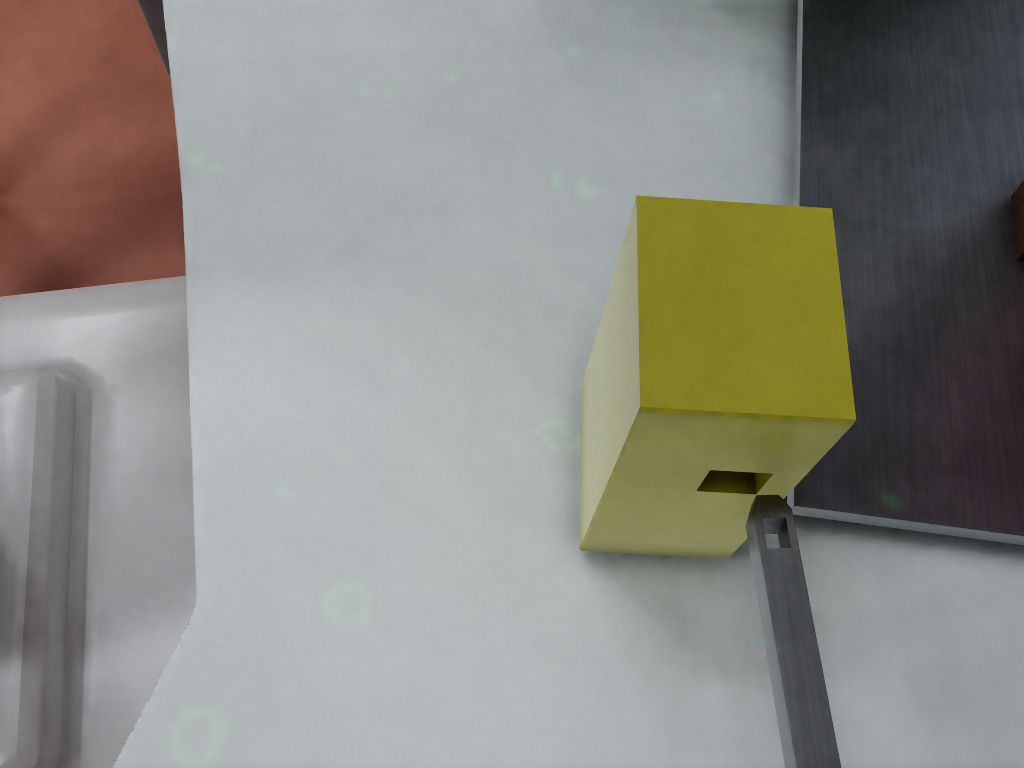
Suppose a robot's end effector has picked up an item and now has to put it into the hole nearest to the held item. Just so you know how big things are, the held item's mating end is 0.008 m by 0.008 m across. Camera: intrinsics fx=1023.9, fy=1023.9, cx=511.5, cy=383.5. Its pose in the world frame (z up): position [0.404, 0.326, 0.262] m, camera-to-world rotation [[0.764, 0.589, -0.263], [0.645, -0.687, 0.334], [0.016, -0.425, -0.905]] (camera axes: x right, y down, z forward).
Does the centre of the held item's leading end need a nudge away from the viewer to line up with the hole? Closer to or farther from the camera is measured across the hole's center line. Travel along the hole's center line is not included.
Yes
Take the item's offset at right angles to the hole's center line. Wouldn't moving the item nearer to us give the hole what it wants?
No
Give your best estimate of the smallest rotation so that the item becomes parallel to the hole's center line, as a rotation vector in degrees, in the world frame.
[6, 5, -4]
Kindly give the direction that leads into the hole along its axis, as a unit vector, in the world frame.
[-0.62, 0.79, 0.00]
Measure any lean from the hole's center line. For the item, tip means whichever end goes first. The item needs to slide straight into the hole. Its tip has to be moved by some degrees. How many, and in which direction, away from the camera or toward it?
6 degrees, toward the camera.
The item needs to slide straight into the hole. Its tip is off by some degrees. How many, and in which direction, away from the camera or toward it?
6 degrees, away from the camera.
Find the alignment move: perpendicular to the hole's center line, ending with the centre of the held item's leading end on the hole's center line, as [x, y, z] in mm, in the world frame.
[-3.9, -3.0, -6.0]
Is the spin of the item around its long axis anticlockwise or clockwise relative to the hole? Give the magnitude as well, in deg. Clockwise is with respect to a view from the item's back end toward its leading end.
Anticlockwise, 4 degrees
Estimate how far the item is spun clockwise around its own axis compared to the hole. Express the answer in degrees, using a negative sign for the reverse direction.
-4
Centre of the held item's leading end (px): [765, 499]
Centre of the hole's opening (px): [733, 482]
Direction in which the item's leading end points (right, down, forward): [-0.03, -0.84, 0.54]
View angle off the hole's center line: 70 degrees
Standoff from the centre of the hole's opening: 5.7 mm
